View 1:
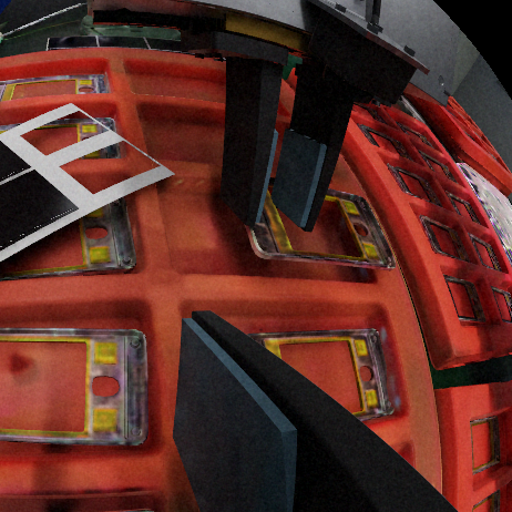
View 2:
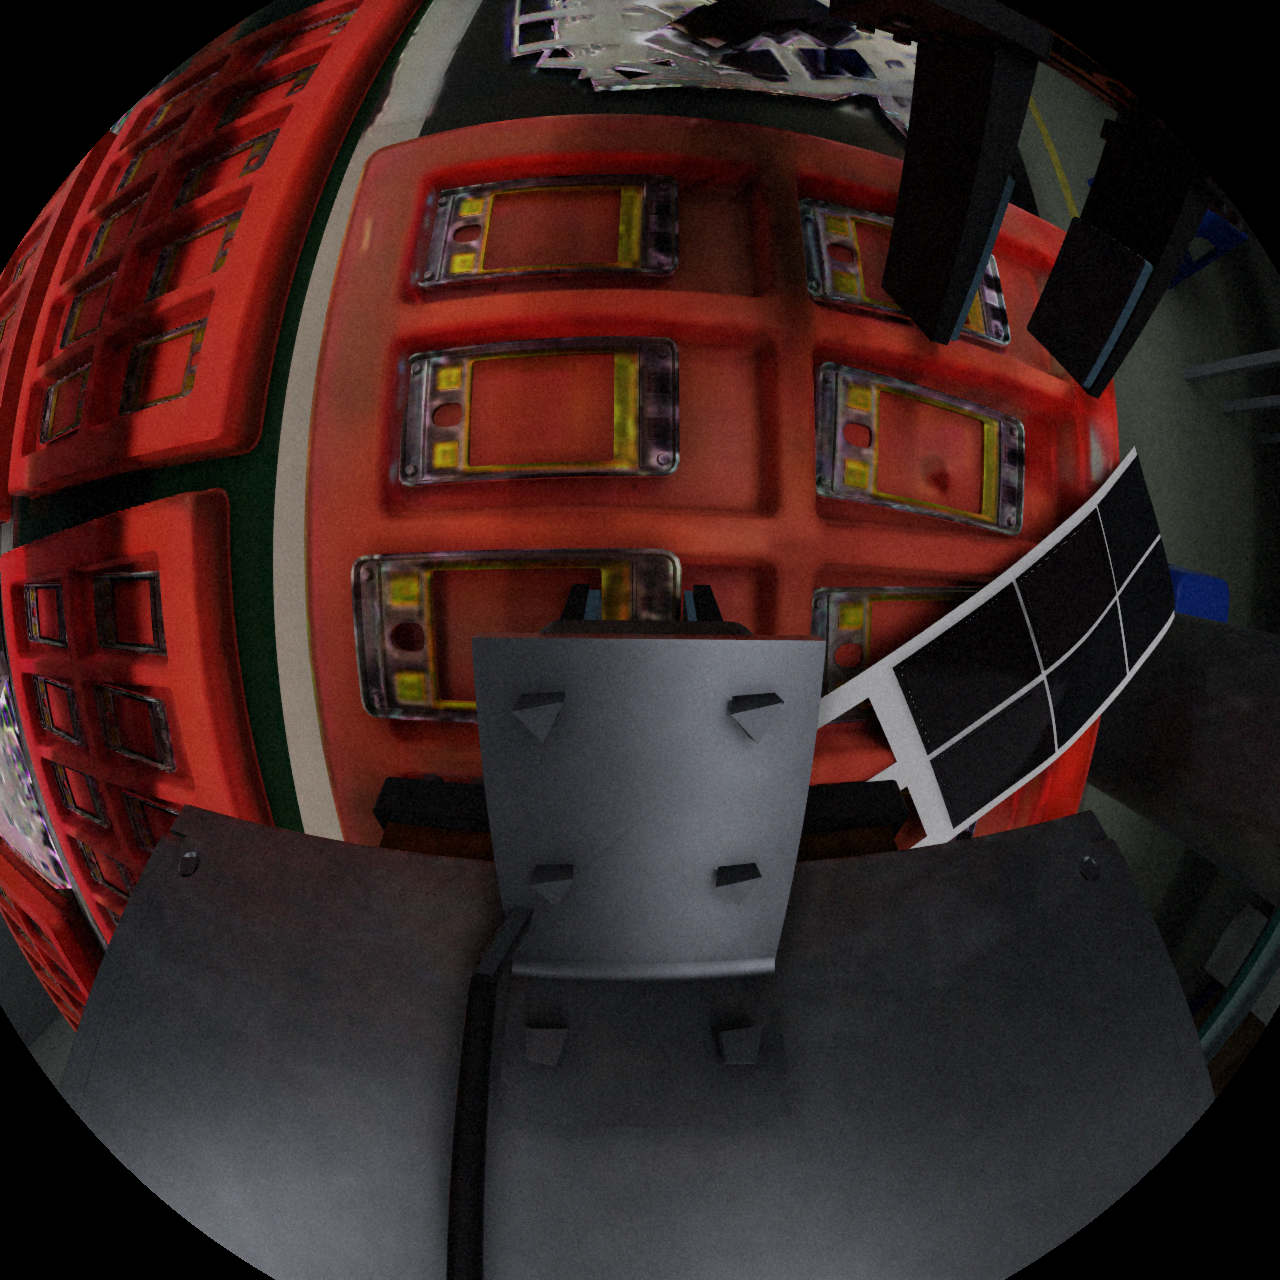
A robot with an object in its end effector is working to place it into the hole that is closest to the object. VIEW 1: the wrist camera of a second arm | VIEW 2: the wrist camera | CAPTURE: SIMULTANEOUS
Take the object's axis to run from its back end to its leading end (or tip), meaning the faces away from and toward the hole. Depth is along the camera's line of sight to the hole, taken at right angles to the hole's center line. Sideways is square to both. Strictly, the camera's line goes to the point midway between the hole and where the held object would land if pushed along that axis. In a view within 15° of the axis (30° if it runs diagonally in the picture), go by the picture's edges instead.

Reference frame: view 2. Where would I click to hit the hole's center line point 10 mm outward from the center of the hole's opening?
(565, 664)
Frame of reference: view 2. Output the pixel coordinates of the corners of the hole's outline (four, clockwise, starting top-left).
(379, 556), (777, 554), (764, 754), (394, 745)
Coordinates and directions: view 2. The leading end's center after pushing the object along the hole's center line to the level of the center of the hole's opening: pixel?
(519, 628)
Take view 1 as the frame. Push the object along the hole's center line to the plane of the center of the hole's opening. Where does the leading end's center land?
(306, 240)
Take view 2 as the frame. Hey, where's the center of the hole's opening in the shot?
(569, 657)
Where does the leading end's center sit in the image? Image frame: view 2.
(507, 636)
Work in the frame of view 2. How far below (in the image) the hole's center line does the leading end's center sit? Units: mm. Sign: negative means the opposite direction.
-9.0
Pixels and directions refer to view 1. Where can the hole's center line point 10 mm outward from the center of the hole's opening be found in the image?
(285, 213)
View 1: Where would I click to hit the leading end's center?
(319, 224)
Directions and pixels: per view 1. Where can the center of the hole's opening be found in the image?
(277, 224)
